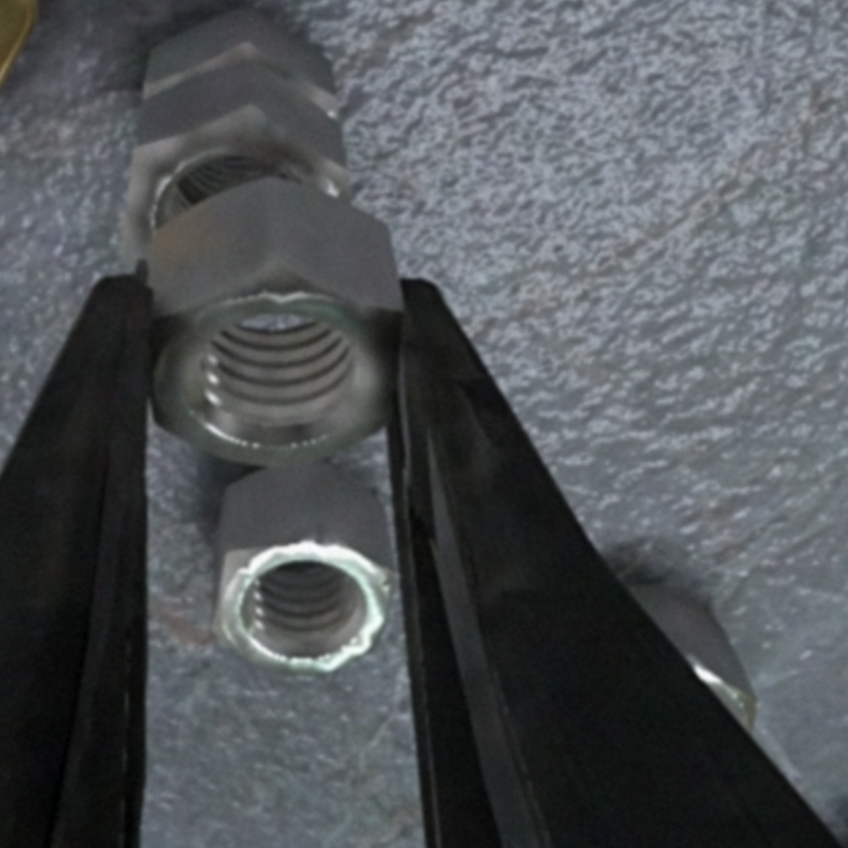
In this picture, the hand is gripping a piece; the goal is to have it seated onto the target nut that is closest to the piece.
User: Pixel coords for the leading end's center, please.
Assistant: [271, 269]

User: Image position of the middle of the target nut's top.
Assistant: [233, 222]

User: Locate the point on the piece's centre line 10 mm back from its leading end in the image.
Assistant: [275, 354]

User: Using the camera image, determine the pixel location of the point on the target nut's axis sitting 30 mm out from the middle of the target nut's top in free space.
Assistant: [232, 454]

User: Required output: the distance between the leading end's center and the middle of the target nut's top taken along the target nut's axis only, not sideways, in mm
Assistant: 5.4

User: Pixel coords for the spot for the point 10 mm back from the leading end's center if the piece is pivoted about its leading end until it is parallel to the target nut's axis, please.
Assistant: [275, 339]

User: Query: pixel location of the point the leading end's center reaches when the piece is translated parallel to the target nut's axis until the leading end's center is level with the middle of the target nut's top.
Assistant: [270, 237]

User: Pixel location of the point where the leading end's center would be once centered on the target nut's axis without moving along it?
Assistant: [233, 254]

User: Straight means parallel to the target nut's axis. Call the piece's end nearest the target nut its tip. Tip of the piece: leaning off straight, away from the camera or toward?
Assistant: Toward

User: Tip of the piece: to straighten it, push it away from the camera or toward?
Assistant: Away

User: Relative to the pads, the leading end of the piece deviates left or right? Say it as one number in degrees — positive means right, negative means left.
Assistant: -0.3

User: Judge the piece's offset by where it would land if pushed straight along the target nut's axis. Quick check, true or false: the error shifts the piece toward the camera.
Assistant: False

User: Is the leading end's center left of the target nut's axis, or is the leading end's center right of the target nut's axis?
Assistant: Right

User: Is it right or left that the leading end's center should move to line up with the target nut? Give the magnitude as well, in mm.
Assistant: 3.9 mm left

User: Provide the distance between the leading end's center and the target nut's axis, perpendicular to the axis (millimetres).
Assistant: 4.3
